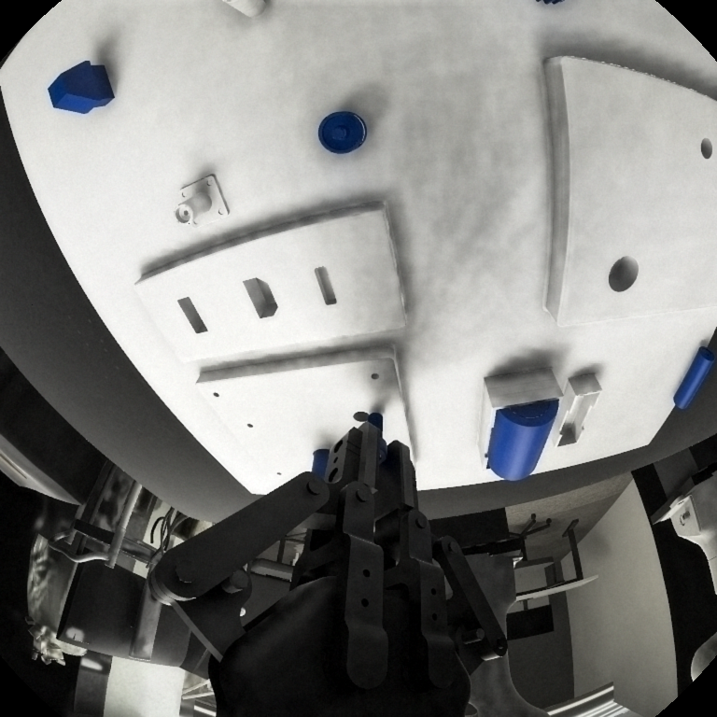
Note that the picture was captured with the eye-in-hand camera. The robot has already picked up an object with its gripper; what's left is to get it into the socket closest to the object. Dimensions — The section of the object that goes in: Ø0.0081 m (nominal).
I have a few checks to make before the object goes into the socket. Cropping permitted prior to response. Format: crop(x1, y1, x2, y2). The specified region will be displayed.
crop(320, 380, 420, 480)
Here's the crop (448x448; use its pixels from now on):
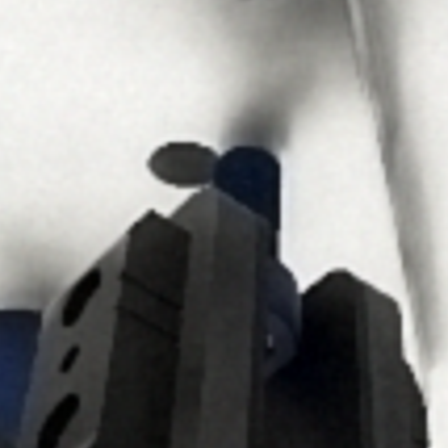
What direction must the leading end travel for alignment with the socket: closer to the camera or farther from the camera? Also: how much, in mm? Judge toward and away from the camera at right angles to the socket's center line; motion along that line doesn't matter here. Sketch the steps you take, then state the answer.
Leading end at (246, 169), socket at (185, 165)
Gap along the axis ≈ 2.5 mm
Pushed straight in, it lands at (247, 152)
Its miss has a component of 16.0 px closer to the camera
Scale that way ≈ 5.12 px/mm
Offset = 16.0 / 5.12 = 3.1 mm
Answer: 3.1 mm farther
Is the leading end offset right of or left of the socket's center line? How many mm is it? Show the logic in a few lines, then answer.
Leading end at (246, 169), socket at (185, 165)
Gap along the axis ≈ 2.5 mm
Pushed straight in, it lands at (247, 152)
Its miss has a component of 61.4 px right
Scale that way ≈ 8.39 px/mm
Offset = 61.4 / 8.39 = 7.3 mm
Answer: 7.3 mm right
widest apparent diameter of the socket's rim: 74 px
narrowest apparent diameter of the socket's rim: 45 px
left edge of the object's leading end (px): (212, 167)
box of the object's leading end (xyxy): [212, 142, 281, 195]
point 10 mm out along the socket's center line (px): (180, 233)
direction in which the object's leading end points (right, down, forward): [0.08, -0.50, 0.86]
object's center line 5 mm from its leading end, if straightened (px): (245, 203)
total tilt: 12°
